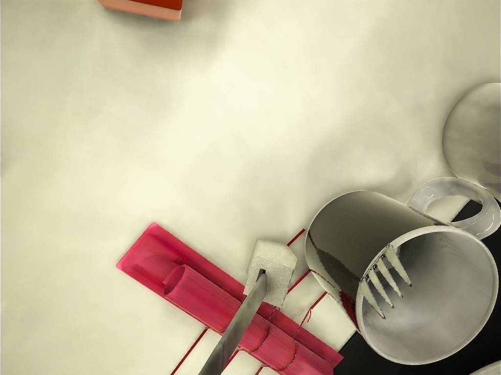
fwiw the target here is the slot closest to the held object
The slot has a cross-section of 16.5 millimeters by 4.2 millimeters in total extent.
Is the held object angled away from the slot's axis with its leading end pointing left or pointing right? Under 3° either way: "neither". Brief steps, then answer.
Leading end at [264, 283]
50 mm back along its center line: [249, 308]
If it were straight, that would be at [248, 308]
The difference has a component of 1.1 px right
At about 1.77 px/mm, that's 1.1 / 1.77 = 0.6 mm
Its rear end leans asin(0.6 / 50) = 1° that way, so its leading end points left
Answer: neither
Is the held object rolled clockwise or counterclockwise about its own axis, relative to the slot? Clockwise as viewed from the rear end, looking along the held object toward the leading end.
counterclockwise
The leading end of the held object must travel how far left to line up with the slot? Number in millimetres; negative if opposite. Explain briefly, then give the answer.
Leading end at [264, 283], slot at [259, 280]
Gap along the axis ≈ 0.5 mm
Pushed straight in, it lands at [264, 283]
Its miss has a component of 5.2 px right
Scale that way ≈ 1.47 px/mm
Offset = 5.2 / 1.47 = 3.5 mm
Answer: 3.5
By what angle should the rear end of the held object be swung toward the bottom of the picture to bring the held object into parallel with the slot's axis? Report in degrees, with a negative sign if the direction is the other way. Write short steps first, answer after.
Leading end at [264, 283]
50 mm back along its center line: [249, 308]
If it were straight, that would be at [248, 308]
The difference has a component of 0.2 px toward the top of the picture
At about 1.76 px/mm, that's 0.2 / 1.76 = 0.1 mm
Its rear end leans asin(0.1 / 50) = 0° that way
Answer: 0
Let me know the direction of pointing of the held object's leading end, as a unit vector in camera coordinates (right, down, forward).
[0.20, -0.06, 0.98]
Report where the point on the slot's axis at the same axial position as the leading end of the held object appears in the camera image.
[259, 280]
